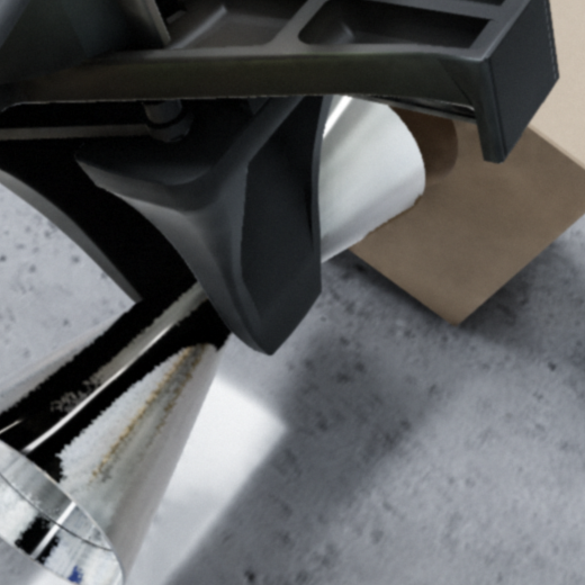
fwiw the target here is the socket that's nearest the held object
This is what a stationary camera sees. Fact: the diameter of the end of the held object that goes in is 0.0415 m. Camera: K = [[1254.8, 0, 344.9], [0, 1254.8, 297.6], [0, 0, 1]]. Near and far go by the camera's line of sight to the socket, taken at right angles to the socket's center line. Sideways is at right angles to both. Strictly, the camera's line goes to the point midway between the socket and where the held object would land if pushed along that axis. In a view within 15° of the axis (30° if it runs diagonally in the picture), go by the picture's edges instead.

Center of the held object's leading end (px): (348, 147)
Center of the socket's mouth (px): (376, 120)
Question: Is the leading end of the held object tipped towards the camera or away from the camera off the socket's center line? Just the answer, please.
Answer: Away
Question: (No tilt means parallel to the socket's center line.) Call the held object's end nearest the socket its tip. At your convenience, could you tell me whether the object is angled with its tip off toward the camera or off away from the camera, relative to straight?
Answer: Away
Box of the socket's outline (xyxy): [298, 46, 458, 188]
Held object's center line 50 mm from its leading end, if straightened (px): (234, 300)
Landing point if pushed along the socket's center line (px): (373, 113)
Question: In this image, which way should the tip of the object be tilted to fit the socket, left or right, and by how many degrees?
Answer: Left, 4 degrees
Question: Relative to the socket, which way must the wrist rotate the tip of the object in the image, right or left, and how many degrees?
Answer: Left, 4 degrees
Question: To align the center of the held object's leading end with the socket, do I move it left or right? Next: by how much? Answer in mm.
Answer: Right, 1.5 mm
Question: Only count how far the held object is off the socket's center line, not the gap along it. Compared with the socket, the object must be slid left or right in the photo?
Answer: Right
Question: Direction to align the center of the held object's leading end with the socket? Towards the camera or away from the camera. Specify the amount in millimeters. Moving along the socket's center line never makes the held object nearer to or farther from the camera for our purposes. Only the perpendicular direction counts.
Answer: Away, 1.5 mm
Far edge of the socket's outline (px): (344, 163)
